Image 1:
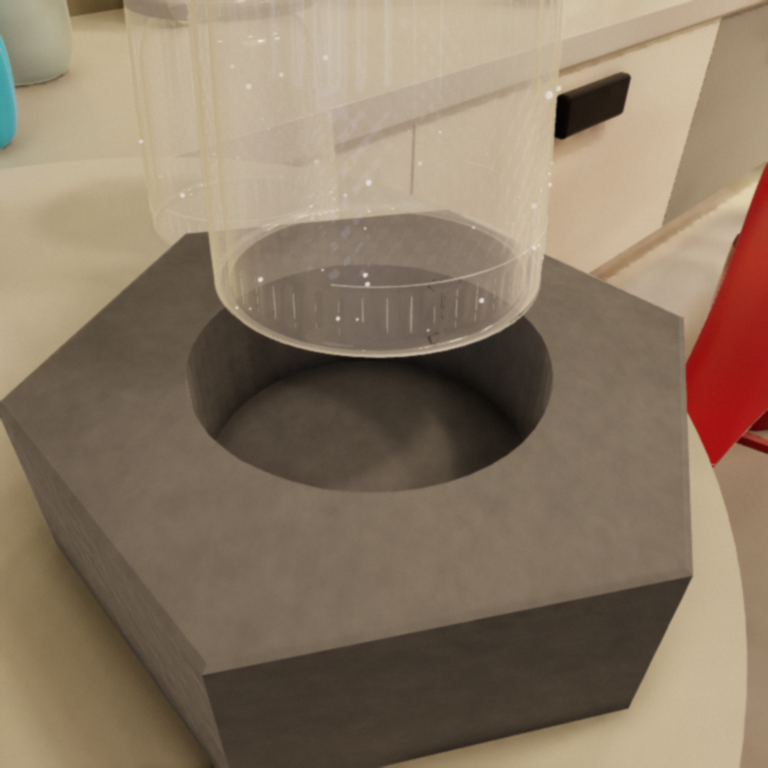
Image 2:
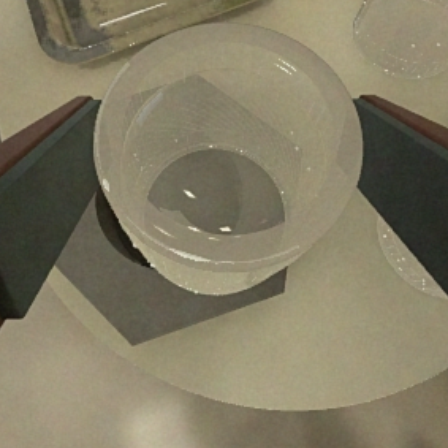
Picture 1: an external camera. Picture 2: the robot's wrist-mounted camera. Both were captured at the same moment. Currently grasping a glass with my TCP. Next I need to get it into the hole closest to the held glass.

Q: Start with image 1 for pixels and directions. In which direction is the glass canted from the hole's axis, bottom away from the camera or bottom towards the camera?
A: towards

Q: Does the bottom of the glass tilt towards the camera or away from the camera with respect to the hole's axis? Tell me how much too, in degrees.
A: towards, 3°

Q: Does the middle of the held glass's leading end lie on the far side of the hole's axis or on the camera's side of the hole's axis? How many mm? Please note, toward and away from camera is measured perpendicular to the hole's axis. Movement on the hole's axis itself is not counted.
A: far side, 28.5 mm

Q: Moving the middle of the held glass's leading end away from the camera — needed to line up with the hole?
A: no

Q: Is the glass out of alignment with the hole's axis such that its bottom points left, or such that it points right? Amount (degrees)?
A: right, 1°
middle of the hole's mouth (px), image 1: (370, 355)
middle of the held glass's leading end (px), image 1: (378, 270)
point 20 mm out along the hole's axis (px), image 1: (370, 279)
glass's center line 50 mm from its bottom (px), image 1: (377, 58)
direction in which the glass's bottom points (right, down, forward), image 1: [0.00, 0.81, 0.59]
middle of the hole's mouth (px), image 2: (168, 194)
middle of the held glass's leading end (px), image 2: (214, 214)
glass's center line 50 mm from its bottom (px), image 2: (219, 184)
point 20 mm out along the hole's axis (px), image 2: (162, 182)
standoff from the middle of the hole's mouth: 5.5 mm
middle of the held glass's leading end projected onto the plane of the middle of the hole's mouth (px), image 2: (214, 216)
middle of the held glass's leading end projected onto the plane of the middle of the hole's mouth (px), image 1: (378, 288)
